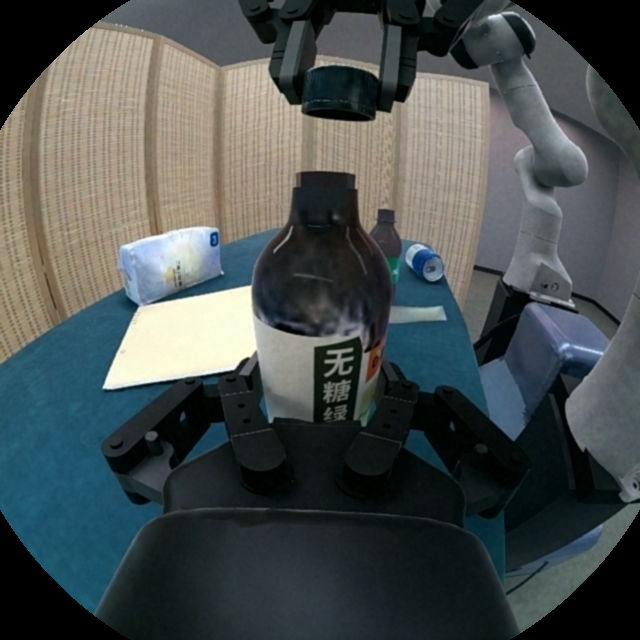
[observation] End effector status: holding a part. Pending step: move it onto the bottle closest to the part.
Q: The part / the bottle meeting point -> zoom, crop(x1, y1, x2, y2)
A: crop(270, 70, 440, 240)
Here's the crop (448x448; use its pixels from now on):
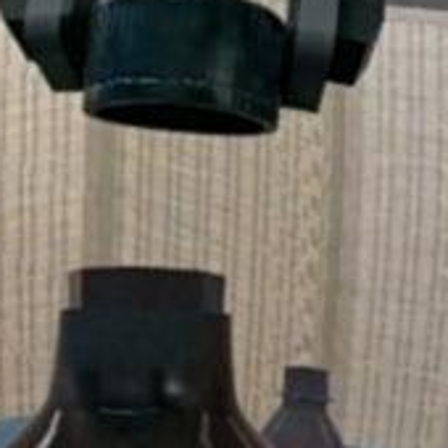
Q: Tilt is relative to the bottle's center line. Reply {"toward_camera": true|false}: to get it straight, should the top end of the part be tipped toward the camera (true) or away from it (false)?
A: {"toward_camera": false}
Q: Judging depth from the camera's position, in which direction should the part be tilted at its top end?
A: Away from the camera's position
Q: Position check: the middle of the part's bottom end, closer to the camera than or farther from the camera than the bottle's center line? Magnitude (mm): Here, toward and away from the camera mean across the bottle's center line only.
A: Hard to tell from this view: probably between 16 mm closer and 8 mm farther. A closer look or another angle would help.
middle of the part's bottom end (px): [179, 120]
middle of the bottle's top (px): [147, 271]
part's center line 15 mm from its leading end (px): [187, 35]
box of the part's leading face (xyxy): [81, 100, 278, 137]
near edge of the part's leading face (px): [182, 102]
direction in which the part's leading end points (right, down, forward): [-0.08, 0.81, 0.58]
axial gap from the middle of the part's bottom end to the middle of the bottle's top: 26 mm
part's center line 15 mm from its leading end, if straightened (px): [182, 38]
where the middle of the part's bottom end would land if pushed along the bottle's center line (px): [174, 272]
